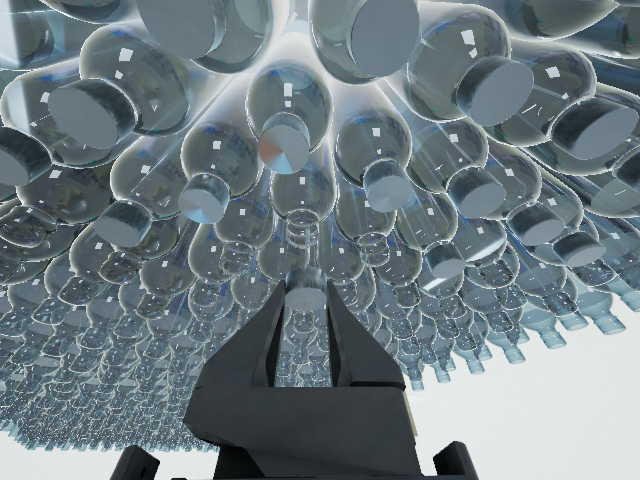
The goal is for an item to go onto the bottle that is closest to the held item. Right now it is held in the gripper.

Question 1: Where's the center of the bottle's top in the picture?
(302, 237)
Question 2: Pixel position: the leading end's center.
(306, 278)
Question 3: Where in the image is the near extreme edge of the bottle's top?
(302, 225)
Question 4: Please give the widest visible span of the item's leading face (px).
41 px
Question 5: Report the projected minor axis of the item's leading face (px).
24 px
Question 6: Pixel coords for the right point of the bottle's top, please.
(318, 237)
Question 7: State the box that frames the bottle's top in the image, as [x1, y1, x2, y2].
[285, 225, 318, 248]
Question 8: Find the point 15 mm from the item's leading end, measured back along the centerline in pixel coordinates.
(306, 297)
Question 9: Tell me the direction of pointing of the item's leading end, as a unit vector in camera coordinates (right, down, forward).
[-0.02, -0.71, 0.71]
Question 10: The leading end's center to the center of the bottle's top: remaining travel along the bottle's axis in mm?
31.3 mm
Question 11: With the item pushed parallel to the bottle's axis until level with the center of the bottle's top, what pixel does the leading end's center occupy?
(306, 245)
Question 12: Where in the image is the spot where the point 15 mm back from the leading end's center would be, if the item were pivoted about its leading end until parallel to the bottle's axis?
(306, 297)
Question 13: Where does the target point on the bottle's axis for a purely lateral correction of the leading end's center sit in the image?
(301, 270)
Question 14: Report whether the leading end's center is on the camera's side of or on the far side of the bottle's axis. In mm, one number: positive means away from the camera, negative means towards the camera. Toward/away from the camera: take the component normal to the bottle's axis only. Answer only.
8.9
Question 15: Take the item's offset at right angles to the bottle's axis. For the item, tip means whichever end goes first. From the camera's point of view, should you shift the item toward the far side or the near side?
The near side
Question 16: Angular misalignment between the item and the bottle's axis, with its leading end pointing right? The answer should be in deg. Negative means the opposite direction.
1.0
